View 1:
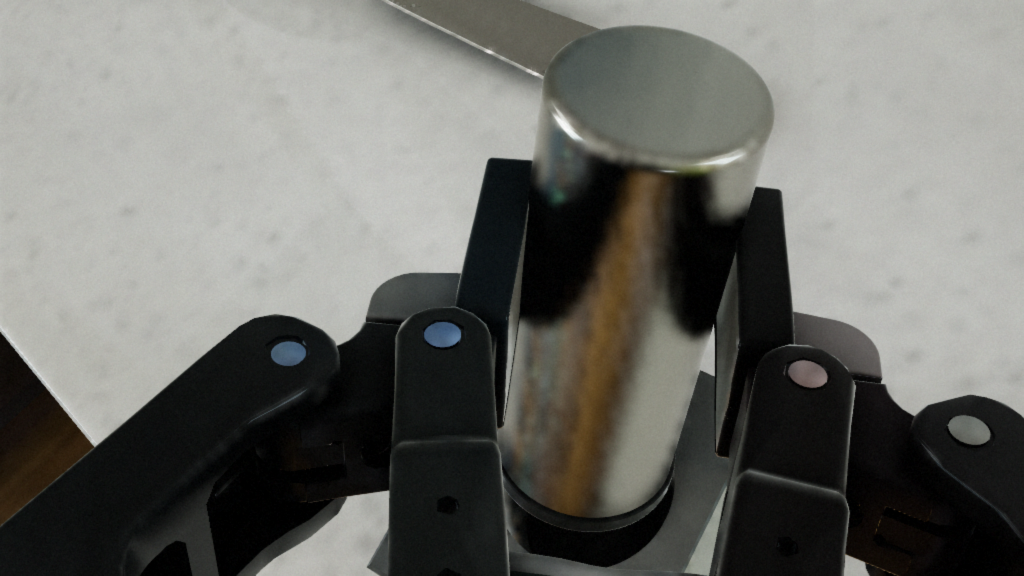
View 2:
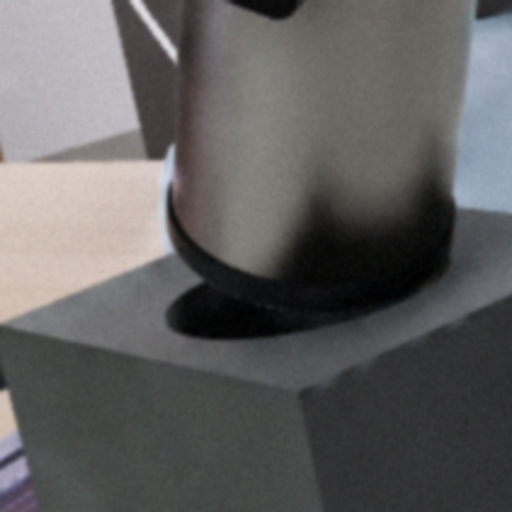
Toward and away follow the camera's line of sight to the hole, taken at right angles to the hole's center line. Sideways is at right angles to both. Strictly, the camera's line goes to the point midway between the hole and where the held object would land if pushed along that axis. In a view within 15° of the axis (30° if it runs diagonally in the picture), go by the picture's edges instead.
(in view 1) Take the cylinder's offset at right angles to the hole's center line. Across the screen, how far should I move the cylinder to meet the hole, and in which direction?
1.5 mm to the left
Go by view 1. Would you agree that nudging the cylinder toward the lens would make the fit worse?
No
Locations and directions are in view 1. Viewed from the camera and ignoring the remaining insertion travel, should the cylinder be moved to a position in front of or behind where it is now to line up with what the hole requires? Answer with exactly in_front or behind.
in_front
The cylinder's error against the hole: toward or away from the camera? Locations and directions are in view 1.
Away
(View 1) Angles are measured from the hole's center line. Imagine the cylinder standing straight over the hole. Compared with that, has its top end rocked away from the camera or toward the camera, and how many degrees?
Away from the camera, 15.3 degrees.
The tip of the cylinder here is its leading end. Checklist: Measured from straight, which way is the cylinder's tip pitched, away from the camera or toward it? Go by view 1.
The tip is pitched 15.3° toward the camera.
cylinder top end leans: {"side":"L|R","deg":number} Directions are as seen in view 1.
{"side":"R","deg":20.9}
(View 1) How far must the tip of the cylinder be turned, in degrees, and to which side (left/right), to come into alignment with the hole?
20.9 degrees, right
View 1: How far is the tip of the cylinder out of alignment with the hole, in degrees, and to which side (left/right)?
20.9 degrees, left
